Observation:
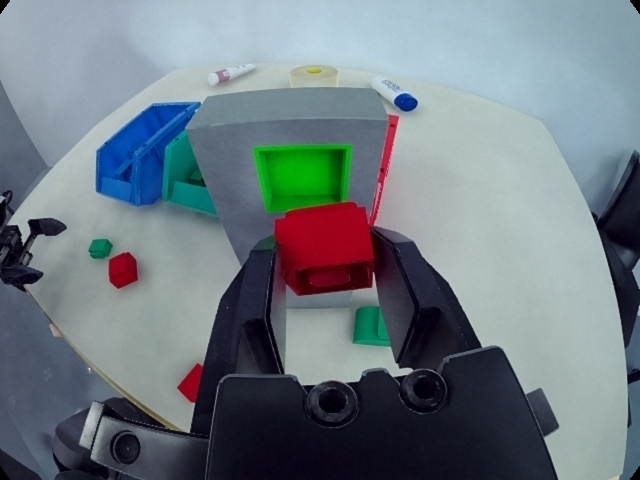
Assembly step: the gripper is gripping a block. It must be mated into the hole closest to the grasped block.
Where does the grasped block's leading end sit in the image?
(324, 223)
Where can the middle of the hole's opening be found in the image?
(304, 181)
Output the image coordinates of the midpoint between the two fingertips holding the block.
(324, 241)
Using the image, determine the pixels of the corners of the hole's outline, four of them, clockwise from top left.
(258, 151), (346, 148), (341, 208), (269, 209)
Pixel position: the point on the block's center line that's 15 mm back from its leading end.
(327, 259)
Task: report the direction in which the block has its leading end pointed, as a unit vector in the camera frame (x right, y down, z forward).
[-0.06, -0.89, 0.46]
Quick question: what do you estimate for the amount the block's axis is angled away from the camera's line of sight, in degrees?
59°
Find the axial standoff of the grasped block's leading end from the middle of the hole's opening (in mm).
25.3 mm
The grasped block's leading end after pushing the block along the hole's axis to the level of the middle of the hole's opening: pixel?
(322, 180)
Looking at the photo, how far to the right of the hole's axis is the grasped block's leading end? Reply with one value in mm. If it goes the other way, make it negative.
+8.5
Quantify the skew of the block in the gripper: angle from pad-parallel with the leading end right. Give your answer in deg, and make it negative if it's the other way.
0
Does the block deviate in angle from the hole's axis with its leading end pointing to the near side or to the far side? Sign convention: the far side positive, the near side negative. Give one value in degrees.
-9
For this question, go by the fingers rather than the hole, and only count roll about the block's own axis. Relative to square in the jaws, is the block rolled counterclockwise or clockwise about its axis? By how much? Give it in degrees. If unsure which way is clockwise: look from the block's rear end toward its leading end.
counterclockwise, 9°
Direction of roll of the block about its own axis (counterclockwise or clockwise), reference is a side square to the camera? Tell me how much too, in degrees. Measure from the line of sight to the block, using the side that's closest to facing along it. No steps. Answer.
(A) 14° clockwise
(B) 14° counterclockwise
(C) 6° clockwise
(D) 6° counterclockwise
D
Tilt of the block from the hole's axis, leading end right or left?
left
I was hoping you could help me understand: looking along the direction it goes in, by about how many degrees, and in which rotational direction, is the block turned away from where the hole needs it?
10° counterclockwise
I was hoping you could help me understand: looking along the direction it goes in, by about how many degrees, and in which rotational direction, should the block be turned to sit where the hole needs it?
10° clockwise
